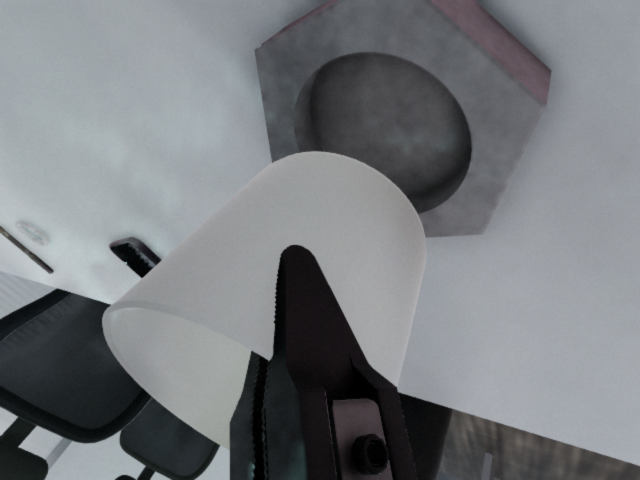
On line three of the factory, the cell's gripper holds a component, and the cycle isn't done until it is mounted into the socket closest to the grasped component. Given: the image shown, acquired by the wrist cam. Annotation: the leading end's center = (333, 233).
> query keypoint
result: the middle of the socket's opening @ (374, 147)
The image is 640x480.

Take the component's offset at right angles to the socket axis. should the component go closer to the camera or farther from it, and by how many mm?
closer to the camera, 17 mm
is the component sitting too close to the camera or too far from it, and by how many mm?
too far from the camera, 17 mm
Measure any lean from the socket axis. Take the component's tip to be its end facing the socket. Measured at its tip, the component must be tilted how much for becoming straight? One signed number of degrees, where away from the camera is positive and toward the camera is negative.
-9°
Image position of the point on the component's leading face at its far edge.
(304, 280)
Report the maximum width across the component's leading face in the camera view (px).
183 px
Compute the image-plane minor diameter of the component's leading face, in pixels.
133 px
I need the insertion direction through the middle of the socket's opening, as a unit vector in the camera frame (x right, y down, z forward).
[0.43, -0.70, 0.57]
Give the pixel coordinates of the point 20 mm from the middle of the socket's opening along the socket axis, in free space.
(357, 175)
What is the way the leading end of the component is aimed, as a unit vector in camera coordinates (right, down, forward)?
[0.39, -0.62, 0.69]
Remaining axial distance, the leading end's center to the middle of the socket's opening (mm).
38 mm
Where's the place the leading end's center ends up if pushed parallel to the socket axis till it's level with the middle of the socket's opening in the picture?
(366, 177)
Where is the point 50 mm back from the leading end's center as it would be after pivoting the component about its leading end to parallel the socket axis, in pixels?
(272, 337)
